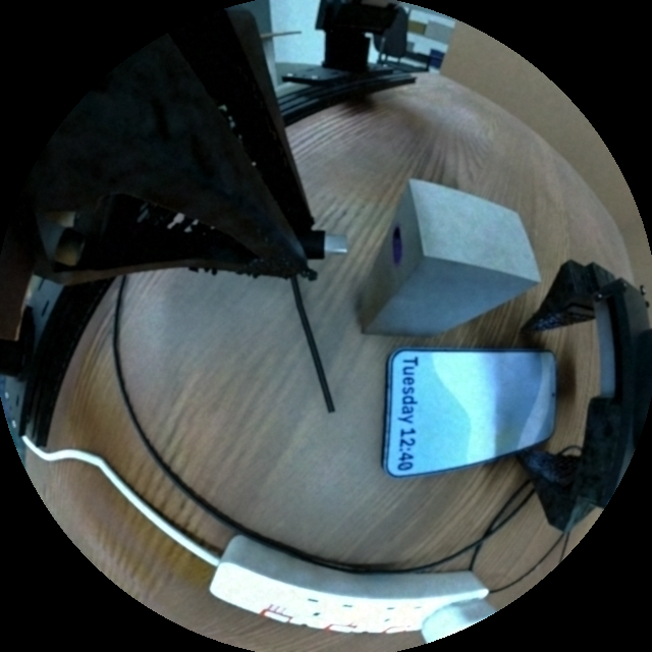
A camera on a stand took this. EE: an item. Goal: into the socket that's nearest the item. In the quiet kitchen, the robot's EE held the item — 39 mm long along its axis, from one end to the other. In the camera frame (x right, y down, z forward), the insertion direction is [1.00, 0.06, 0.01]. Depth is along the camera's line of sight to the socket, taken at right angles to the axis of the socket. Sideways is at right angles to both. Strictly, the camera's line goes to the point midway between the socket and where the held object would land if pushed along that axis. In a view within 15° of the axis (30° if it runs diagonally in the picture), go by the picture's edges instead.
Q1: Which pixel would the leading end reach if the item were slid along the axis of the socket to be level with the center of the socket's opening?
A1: (389, 249)
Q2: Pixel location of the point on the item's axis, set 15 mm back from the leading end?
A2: (305, 244)
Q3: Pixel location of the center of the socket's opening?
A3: (396, 244)
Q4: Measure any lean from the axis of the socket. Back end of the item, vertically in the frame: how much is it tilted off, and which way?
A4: 3°, down
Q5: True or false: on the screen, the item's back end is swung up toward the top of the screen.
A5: False
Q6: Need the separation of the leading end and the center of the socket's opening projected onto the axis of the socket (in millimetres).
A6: 15.3 mm
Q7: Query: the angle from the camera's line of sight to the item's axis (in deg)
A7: 90°
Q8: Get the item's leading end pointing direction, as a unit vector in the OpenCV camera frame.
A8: [1.00, 0.03, -0.08]
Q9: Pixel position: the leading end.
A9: (347, 244)
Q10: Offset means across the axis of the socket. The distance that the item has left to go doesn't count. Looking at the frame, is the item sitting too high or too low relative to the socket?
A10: Too low
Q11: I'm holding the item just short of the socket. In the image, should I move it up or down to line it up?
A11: up
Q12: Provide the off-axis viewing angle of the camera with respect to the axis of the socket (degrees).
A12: 73°
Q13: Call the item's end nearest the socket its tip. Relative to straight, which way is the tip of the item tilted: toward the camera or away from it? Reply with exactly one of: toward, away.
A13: toward
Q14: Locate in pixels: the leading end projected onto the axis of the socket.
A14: (349, 239)
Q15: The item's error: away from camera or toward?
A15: Away from the camera.
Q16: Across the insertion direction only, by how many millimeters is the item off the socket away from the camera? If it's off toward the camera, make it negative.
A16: +9.4 mm
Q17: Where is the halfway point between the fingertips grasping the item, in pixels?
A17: (295, 245)
